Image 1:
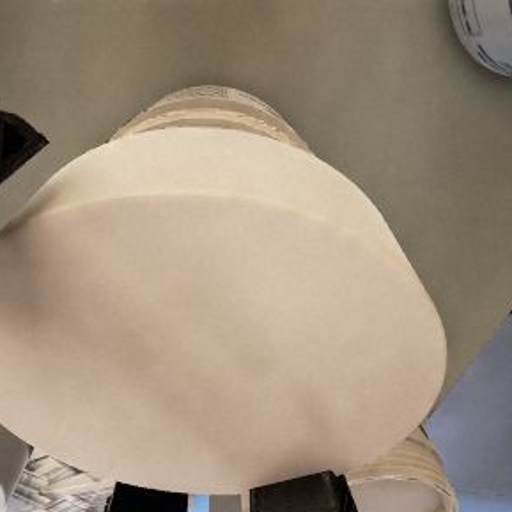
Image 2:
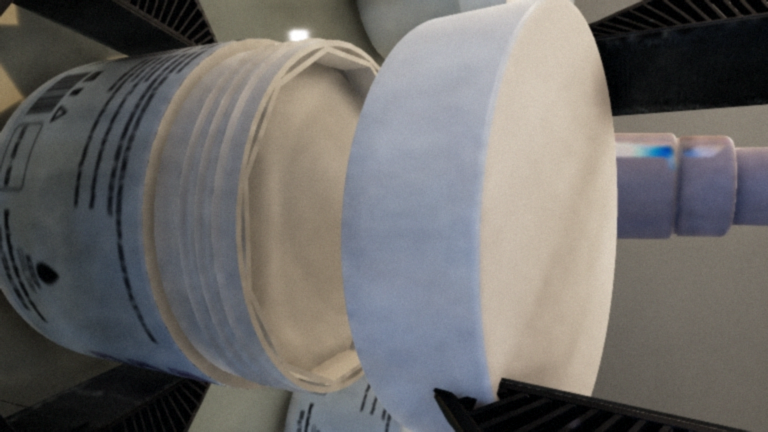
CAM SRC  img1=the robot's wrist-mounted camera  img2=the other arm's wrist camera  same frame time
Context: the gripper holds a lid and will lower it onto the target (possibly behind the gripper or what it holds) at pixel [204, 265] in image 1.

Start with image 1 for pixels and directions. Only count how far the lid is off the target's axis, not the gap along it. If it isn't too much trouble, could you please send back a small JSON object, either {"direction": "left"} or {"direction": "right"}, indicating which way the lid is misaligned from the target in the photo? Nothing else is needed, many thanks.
{"direction": "right"}
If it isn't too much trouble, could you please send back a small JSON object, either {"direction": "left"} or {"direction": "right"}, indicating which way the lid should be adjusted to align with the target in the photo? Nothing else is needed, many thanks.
{"direction": "left"}
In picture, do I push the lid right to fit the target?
No
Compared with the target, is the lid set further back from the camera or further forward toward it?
Further forward
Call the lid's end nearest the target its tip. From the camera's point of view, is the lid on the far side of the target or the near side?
The near side
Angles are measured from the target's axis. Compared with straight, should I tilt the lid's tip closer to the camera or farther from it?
Farther from the camera.
